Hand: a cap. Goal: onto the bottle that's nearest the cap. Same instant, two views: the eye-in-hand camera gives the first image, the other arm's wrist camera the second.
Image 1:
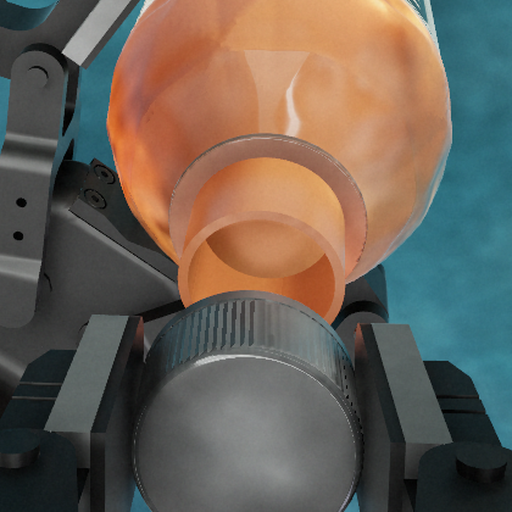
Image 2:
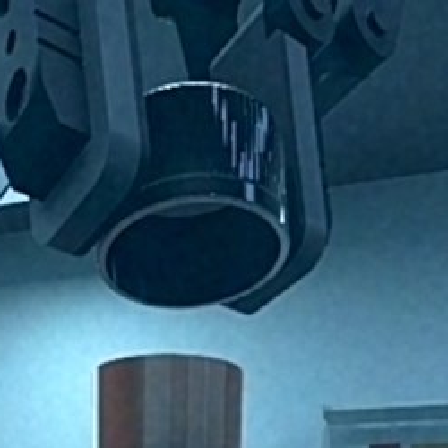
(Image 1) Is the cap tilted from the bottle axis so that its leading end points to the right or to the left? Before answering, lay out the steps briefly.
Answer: Leading end at (248, 389)
10 mm back along its center line: (247, 427)
If it were straight, that would be at (243, 439)
The difference has a component of 3.2 px to the right
At about 7.64 px/mm, that's 3.2 / 7.64 = 0.4 mm
Its rear end leans asin(0.4 / 10) = 2° that way, so its leading end points to the left
Final answer: Left
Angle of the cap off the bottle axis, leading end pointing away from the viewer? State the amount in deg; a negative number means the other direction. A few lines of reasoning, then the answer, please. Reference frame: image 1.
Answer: If it were straight, the cap would be seen about 39° from end-on
It's seen about 28° from end-on
Its rear end leans 39 - 28 = 11° toward the viewer, so its leading end points away from the viewer
Final answer: +11
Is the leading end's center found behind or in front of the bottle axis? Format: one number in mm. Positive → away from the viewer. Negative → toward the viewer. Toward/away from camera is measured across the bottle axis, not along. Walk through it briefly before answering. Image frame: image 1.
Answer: Image 1: leading end at (248, 389), bottle at (261, 283)
Image 2: leading end at (192, 260), bottle at (167, 374)
Let g be the gap along the axis, d the offset away from image 1's camera, and s the offset to the right in image 1
s ≈ -0.3 mm
In image 1 it looks 14.5 mm out along the axis: 0.56 g + 0.83 d = 14.5
In image 2 it looks 16.6 mm out along the axis: 0.97 g + 0.2 d - 0.13 s = 16.6
Solving: g = 15.6 mm, d = 6.9 mm
Final answer: +6.9
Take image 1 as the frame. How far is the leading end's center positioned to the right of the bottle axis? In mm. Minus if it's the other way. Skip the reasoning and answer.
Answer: -0.3
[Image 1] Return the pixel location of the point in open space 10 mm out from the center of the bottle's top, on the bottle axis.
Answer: (257, 324)
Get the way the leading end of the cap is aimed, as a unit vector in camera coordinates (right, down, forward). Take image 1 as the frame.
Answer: [0.02, -0.21, 0.98]
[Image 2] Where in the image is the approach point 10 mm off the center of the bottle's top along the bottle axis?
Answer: (168, 310)
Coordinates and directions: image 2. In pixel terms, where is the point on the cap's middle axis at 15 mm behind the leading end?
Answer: (186, 166)
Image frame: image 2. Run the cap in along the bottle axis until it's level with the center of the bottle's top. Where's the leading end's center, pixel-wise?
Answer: (190, 364)
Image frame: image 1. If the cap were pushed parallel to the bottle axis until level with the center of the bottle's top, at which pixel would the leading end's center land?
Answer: (255, 322)
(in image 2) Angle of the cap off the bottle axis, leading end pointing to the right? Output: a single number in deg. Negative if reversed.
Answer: +4
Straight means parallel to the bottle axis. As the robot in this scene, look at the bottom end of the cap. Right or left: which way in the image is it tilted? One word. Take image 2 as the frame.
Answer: right
